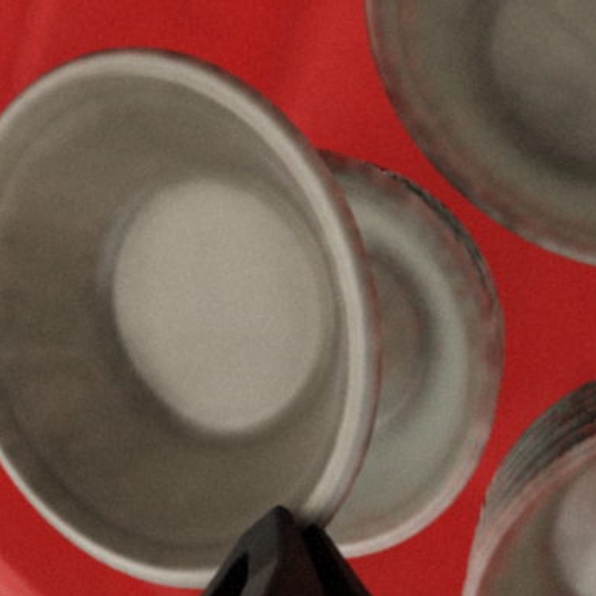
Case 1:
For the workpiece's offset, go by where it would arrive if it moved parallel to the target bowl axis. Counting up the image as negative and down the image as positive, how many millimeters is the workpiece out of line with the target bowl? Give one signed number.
-28.5 mm
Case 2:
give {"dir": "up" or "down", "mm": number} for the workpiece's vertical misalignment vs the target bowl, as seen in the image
{"dir": "up", "mm": 28.5}
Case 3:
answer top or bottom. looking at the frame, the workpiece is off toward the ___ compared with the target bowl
top
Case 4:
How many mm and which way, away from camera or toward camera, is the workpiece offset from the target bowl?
10.3 mm away from the camera.
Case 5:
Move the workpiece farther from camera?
No
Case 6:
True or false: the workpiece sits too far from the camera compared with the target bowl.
True
